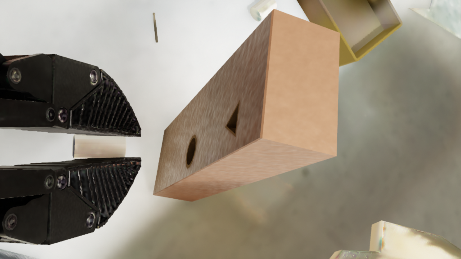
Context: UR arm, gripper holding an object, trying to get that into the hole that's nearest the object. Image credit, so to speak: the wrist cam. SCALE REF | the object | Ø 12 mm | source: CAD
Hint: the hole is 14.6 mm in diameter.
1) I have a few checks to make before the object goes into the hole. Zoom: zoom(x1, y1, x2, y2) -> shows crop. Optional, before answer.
zoom(40, 40, 250, 250)
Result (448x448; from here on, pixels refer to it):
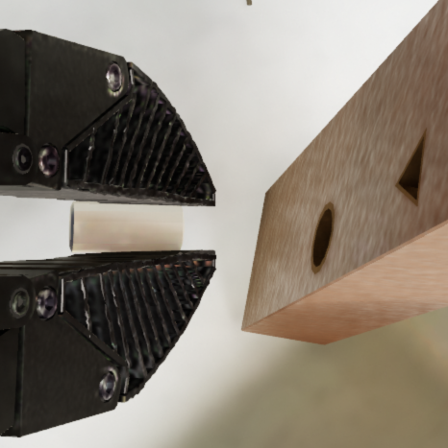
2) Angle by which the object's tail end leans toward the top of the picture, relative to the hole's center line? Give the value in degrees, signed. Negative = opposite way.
-11
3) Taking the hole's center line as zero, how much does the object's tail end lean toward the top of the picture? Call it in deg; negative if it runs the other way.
-11
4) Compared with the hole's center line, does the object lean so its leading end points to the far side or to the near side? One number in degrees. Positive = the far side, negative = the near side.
5
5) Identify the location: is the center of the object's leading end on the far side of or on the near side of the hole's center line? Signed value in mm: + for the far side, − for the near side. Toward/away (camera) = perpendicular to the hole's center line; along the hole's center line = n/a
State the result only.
11.9
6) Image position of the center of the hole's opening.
(322, 237)
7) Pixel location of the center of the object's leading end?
(180, 227)
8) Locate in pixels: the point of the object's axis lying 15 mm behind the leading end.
(116, 227)
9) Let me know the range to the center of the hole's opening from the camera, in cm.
20.5 cm
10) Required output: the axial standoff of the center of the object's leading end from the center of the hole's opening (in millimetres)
32.3
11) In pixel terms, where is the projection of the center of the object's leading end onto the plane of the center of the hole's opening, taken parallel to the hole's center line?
(307, 253)
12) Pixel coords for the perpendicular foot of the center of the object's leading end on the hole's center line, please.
(189, 209)
